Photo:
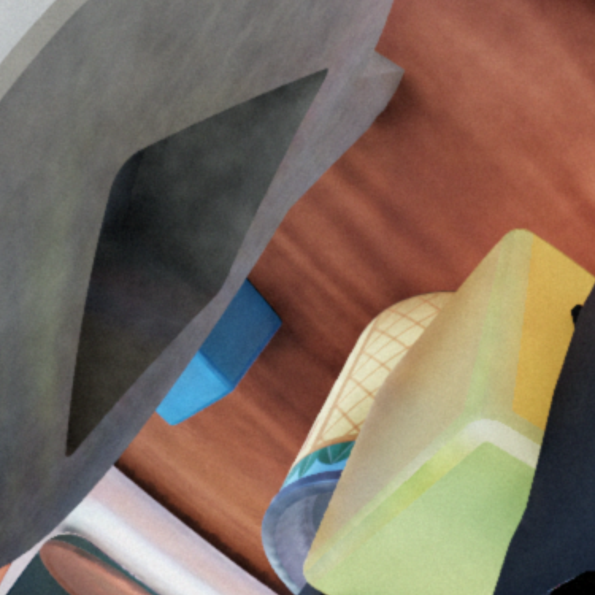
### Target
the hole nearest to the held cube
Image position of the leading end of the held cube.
(406,394)
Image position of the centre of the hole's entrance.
(190,252)
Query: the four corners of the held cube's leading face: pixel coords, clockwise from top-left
(516,214), (476,411), (290,582), (374,386)
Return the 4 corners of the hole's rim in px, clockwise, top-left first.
(118,161), (332,65), (221,289), (64,463)
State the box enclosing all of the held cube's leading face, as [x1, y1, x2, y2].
[290, 214, 516, 582]
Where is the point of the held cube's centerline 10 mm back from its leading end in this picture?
(494,448)
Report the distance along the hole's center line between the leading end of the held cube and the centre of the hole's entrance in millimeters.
24.2 mm
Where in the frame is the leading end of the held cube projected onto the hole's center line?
(403,391)
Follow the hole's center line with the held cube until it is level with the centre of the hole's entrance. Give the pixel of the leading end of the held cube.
(184,249)
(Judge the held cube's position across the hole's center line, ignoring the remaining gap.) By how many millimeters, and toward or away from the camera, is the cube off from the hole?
2.1 mm toward the camera.
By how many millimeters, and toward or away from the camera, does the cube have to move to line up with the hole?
2.1 mm away from the camera.
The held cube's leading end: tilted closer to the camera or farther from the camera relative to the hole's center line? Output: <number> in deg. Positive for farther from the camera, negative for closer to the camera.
-1
